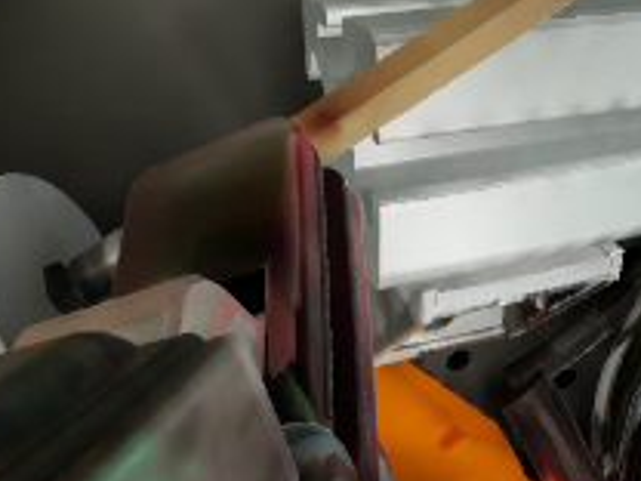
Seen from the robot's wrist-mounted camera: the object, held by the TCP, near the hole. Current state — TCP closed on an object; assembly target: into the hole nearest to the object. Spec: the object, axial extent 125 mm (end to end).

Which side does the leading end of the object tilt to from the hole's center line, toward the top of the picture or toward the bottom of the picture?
Down
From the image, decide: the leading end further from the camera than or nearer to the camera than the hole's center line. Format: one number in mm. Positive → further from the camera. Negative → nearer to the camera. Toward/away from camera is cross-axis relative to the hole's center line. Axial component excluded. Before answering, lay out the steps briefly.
Leading end at (81, 284), hole at (64, 290)
Gap along the axis ≈ 1.5 mm
Pushed straight in, it lands at (72, 288)
Its miss has a component of 7.9 px further from the camera
Scale that way ≈ 4.2 px/mm
Offset = 7.9 / 4.2 = 1.9 mm
=> 1.9
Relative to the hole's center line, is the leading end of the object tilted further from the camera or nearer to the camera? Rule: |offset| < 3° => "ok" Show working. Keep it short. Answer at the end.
If it were straight, the object would be seen about 59° from end-on
It's seen about 67° from end-on
Its tail end leans 67 - 59 = 8° further from the camera, so its leading end points nearer to the camera
=> Nearer
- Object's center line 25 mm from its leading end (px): (250, 178)
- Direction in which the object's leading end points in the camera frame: [-0.81, 0.53, 0.23]
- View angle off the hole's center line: 58°
